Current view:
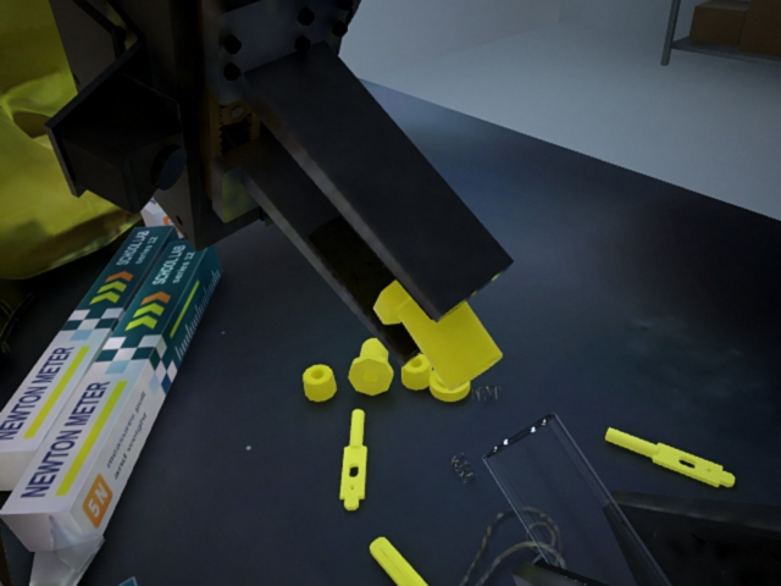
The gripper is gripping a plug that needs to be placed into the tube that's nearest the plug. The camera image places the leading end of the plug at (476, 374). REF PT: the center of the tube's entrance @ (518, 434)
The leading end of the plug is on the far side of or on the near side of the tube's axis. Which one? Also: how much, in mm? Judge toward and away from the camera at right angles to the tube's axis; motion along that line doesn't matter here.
Unclear from this view: probably between 8.0 mm to the far side and 31.0 mm to the far side. I'd look again from closer, or from another side.

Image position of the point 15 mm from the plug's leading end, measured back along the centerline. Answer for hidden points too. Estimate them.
(442, 324)

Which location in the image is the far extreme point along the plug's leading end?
(477, 375)

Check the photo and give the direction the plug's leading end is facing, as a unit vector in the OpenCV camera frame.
[0.54, 0.80, -0.26]

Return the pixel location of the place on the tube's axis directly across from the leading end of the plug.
(476, 370)

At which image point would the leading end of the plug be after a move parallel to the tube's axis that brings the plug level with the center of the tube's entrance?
(515, 433)
